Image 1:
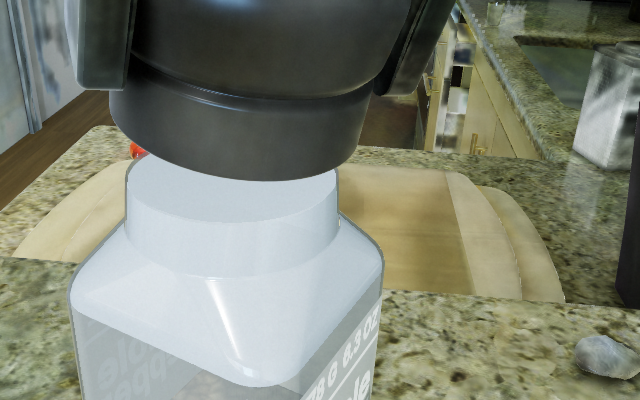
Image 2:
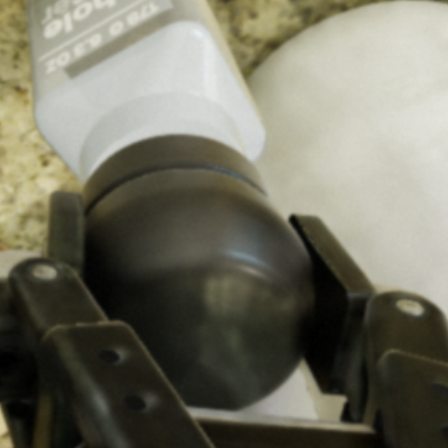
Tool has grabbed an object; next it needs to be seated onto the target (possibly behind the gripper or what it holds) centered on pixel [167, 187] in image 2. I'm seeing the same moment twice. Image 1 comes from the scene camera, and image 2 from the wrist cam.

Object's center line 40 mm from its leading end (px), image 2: (194, 338)
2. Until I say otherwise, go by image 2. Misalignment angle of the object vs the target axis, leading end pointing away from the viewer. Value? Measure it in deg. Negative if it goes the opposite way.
+9
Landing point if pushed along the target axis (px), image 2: (164, 187)
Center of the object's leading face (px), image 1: (237, 117)
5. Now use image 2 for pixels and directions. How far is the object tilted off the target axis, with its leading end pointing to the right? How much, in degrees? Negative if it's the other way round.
+3
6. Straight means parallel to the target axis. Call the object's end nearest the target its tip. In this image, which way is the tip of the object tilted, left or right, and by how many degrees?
Right, 3 degrees
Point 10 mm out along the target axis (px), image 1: (233, 123)
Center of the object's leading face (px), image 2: (172, 217)
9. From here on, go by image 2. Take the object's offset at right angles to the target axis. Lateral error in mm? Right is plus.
-0.8 mm
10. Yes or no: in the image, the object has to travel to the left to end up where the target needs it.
No
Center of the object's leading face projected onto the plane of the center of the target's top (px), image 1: (238, 169)
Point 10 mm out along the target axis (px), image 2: (174, 214)
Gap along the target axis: 11.1 mm
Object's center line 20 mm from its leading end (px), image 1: (251, 15)
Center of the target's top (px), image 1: (234, 170)
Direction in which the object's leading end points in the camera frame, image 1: [-0.19, 0.83, 0.53]
